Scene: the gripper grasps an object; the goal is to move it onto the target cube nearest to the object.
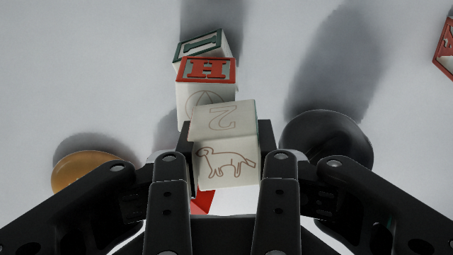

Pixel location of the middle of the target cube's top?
(205, 108)
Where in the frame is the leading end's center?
(228, 126)
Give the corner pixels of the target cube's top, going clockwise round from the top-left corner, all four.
(174, 80), (236, 82), (233, 134), (177, 132)
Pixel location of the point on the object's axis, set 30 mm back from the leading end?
(227, 163)
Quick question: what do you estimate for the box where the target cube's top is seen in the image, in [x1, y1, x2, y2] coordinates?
[174, 80, 236, 134]
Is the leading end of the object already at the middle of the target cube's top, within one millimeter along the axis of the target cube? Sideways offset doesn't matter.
no
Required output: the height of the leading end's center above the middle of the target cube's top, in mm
4 mm
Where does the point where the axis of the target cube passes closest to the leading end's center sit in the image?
(205, 112)
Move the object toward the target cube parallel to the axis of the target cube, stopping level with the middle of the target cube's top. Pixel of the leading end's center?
(228, 122)
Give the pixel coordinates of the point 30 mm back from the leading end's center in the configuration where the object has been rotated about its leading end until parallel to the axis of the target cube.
(227, 164)
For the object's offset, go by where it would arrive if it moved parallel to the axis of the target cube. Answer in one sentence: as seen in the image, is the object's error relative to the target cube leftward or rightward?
Its error is rightward.
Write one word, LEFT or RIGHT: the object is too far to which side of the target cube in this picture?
RIGHT
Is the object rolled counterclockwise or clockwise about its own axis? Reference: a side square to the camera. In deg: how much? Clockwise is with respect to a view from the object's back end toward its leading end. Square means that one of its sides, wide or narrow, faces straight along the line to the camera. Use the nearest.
counterclockwise, 10 deg
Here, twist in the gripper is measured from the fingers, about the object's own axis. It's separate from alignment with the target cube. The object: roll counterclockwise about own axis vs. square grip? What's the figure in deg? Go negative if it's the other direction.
7
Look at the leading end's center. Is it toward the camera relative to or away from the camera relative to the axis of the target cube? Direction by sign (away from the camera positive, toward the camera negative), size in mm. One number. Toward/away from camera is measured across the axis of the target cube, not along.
7
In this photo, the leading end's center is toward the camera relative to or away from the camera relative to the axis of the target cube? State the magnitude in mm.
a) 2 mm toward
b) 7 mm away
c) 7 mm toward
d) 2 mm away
b
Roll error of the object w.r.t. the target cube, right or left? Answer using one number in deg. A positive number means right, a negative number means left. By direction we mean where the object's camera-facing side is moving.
-10
